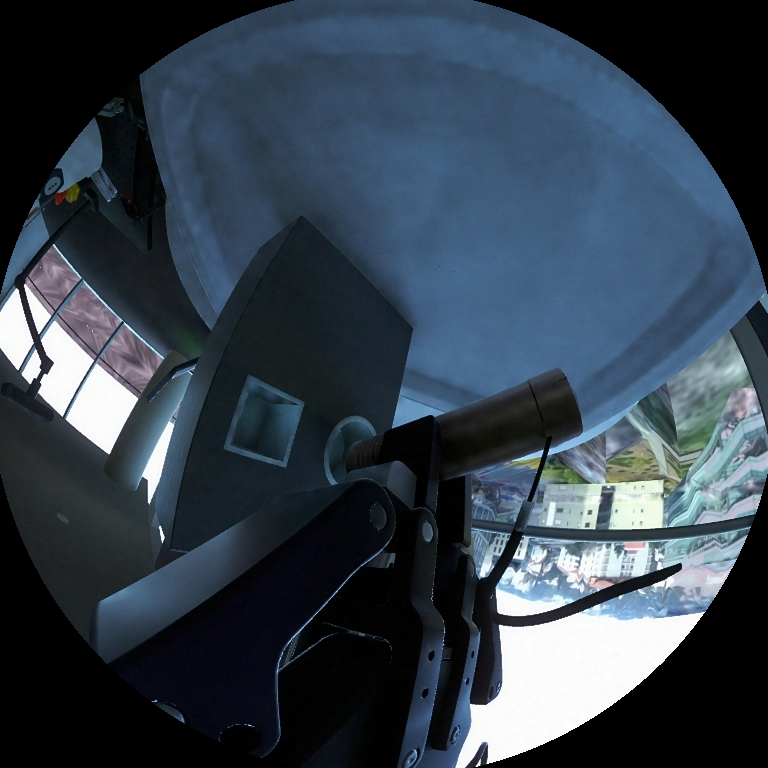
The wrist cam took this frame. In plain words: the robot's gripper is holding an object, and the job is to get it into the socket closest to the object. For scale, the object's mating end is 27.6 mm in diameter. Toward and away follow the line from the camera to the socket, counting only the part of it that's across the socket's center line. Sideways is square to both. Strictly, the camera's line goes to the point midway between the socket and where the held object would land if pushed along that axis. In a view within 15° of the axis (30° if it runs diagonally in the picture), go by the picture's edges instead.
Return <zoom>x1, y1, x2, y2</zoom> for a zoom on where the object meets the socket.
<zoom>210, 300, 590, 680</zoom>
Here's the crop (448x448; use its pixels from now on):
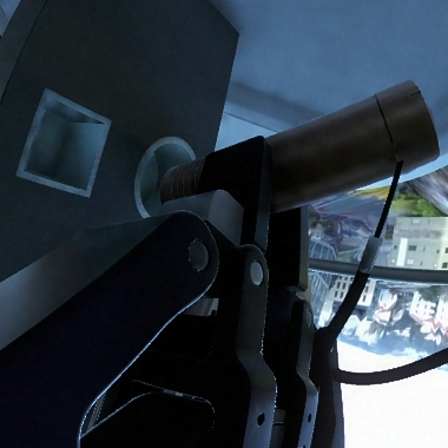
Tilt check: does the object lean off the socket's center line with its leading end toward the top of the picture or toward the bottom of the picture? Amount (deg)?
21.7° down
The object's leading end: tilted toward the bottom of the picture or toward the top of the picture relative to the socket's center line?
down
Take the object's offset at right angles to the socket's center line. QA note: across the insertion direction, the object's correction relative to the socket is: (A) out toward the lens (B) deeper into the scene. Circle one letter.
A
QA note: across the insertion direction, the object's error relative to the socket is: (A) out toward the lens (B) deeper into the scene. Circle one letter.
B
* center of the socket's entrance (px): (169, 182)
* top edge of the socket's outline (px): (178, 144)
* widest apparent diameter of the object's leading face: 70 px
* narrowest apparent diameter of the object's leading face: 43 px
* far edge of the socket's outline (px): (193, 188)
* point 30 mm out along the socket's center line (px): (235, 194)
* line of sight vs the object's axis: 52.7°
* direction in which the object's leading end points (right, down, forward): [-0.81, 0.38, 0.46]
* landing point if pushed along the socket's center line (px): (173, 198)
